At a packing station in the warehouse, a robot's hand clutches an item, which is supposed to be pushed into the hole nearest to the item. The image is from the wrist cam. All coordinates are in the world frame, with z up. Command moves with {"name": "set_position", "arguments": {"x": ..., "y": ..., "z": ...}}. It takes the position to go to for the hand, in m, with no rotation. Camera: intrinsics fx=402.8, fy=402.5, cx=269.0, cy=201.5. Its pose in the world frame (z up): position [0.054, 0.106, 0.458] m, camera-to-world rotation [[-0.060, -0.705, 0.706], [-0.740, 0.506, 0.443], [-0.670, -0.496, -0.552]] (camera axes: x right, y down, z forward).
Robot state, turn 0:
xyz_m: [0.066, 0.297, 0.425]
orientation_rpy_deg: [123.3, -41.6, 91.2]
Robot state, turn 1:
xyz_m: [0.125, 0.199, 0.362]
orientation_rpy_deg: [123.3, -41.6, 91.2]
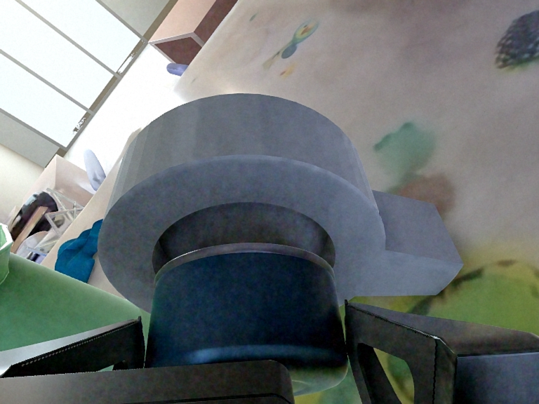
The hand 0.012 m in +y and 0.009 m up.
{"name": "set_position", "arguments": {"x": 0.125, "y": 0.211, "z": 0.371}}
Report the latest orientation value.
[123.3, -41.6, 91.2]
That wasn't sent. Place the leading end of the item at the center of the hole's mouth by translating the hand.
{"name": "set_position", "arguments": {"x": 0.133, "y": 0.199, "z": 0.362}}
